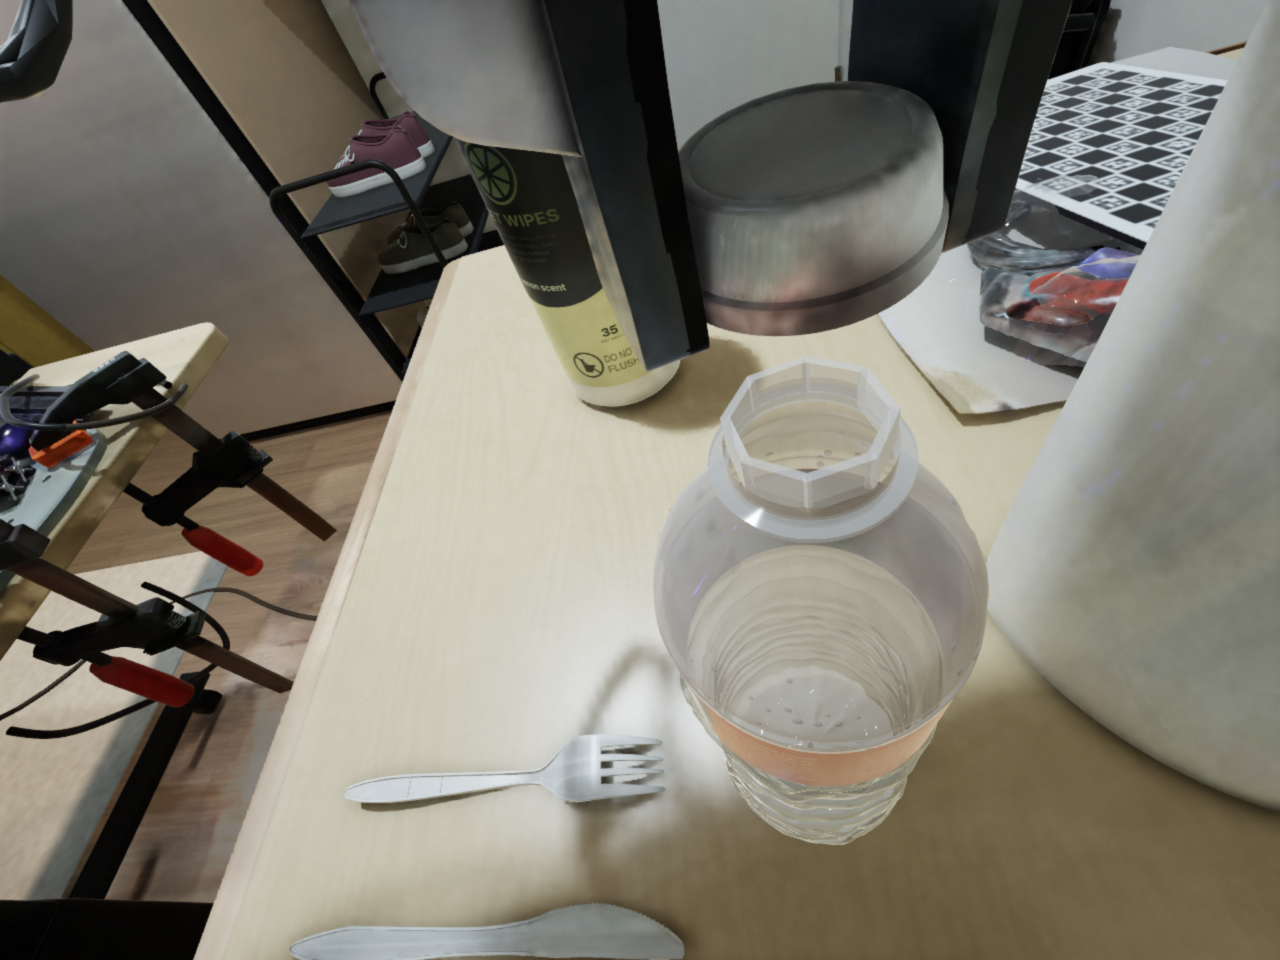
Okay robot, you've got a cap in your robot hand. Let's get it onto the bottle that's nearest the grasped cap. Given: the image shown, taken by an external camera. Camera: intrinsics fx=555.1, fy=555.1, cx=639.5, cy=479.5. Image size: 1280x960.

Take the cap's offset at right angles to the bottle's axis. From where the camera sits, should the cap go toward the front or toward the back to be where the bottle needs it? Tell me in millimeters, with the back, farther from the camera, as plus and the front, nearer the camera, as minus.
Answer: -2.3 mm
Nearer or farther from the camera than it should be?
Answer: farther
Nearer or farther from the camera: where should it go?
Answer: nearer
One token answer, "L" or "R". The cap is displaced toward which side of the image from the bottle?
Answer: L
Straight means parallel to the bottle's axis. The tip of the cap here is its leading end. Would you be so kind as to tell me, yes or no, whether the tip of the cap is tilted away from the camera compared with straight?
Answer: Yes
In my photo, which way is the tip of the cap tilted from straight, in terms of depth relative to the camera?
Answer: Away from the camera
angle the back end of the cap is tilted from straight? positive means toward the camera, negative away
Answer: +1.8°
